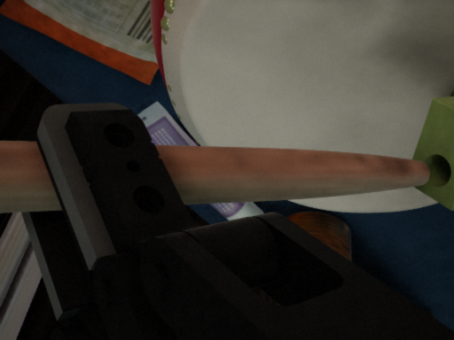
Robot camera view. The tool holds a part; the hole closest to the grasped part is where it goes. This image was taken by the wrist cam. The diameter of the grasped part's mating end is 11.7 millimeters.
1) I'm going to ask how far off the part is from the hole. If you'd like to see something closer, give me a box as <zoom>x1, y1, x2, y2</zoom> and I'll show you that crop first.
<zoom>324, 100, 454, 230</zoom>
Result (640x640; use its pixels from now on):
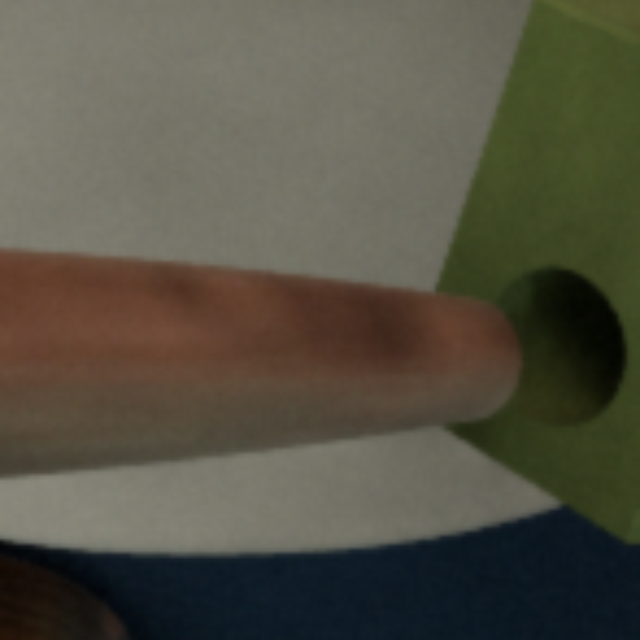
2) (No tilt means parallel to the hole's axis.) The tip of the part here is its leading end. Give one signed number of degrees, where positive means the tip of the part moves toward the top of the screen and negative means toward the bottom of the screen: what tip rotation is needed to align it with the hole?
6.5
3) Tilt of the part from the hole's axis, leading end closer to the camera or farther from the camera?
farther
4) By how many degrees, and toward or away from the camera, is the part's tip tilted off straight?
4.4 degrees, away from the camera.
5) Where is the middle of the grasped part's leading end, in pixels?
(479, 359)
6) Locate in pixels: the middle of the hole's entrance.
(554, 347)
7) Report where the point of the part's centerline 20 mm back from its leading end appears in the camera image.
(306, 360)
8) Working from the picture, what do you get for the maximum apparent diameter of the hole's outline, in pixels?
162
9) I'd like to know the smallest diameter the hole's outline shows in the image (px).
136
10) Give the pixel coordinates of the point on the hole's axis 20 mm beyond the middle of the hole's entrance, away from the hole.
(379, 381)
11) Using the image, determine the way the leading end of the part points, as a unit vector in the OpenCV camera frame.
[0.82, 0.00, 0.57]
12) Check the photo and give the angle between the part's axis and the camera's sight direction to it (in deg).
35.4
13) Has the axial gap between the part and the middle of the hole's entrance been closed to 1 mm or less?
no
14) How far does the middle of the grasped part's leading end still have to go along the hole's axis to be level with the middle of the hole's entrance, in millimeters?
8.8 mm
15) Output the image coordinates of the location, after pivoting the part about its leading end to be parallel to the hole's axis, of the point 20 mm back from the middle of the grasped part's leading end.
(295, 394)
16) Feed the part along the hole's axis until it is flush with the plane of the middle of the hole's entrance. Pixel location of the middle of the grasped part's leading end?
(553, 344)
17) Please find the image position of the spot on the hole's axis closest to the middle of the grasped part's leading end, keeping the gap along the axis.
(480, 362)
